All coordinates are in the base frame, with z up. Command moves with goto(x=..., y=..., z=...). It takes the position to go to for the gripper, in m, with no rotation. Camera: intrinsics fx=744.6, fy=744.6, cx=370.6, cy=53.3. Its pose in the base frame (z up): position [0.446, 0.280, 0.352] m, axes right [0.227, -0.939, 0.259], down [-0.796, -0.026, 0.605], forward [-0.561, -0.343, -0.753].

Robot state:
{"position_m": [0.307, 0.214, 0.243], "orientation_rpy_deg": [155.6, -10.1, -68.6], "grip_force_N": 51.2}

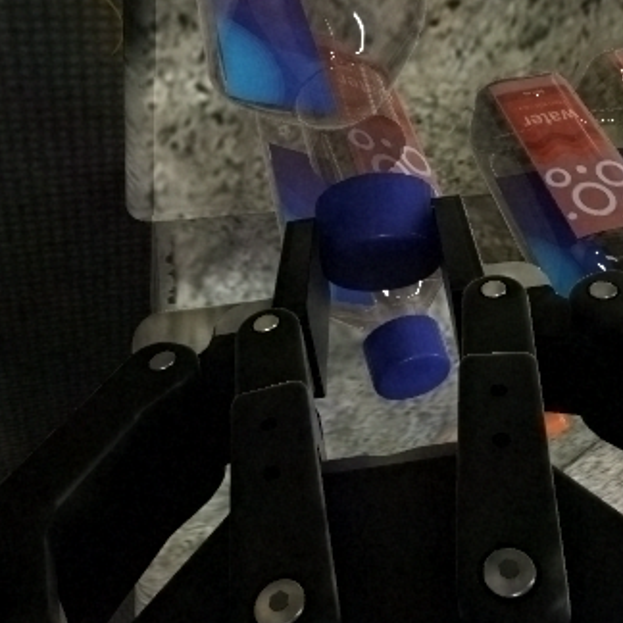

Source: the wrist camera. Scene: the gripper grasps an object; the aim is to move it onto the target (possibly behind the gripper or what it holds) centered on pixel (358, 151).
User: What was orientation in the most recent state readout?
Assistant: [155.6, -10.1, -68.6]
